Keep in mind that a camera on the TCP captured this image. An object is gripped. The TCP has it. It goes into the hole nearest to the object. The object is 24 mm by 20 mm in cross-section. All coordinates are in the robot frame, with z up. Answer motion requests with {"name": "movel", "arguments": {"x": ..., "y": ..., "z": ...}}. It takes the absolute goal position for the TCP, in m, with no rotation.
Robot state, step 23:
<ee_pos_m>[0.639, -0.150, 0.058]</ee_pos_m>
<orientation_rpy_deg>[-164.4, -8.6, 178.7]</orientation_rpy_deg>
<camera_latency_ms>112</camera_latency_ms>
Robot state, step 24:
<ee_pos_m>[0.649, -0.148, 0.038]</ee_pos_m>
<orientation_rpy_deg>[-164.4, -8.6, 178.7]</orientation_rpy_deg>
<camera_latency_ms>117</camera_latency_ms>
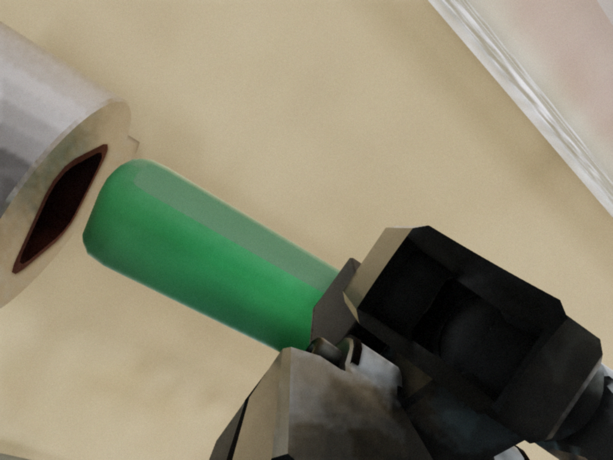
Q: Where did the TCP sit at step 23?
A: [0.639, -0.150, 0.058]
